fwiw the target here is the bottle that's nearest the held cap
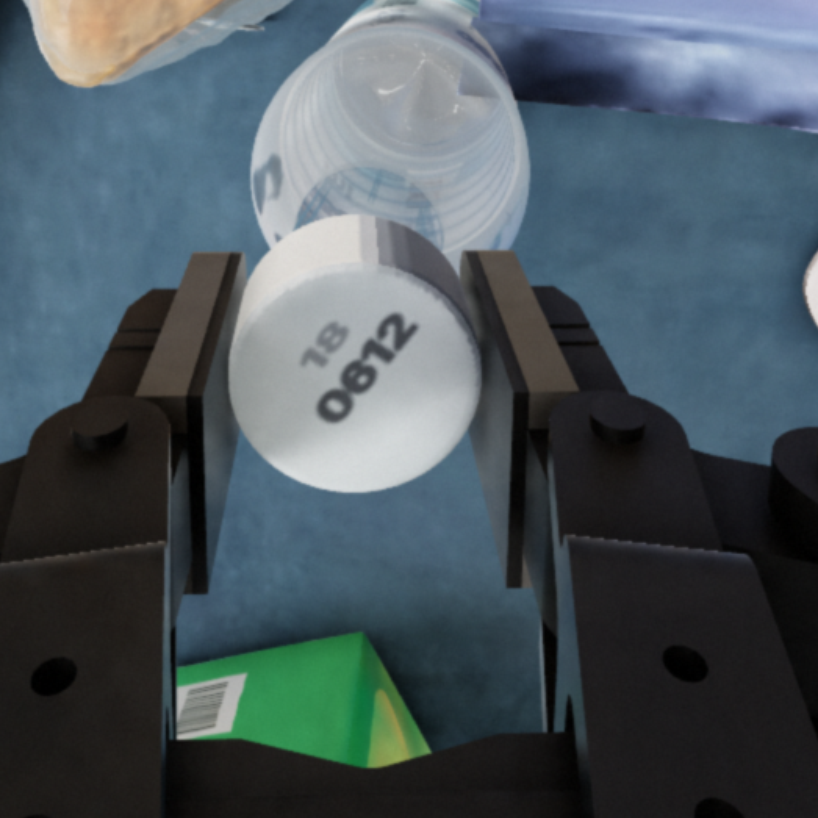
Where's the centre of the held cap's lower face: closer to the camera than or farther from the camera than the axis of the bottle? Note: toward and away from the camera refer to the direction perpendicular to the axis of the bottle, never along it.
closer

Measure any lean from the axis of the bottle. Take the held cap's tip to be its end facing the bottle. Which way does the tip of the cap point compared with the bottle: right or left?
Left

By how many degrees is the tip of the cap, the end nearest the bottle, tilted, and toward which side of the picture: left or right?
8.8° to the left

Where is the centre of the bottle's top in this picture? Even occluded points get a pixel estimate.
(357, 271)

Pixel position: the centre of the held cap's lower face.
(354, 316)

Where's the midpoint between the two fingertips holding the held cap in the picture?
(353, 338)

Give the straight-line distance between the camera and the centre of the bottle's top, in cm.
15.1 cm

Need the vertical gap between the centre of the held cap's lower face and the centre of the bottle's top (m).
0.0214 m

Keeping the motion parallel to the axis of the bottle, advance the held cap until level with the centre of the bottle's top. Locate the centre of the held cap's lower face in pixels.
(374, 249)

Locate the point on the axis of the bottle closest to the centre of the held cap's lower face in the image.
(334, 341)
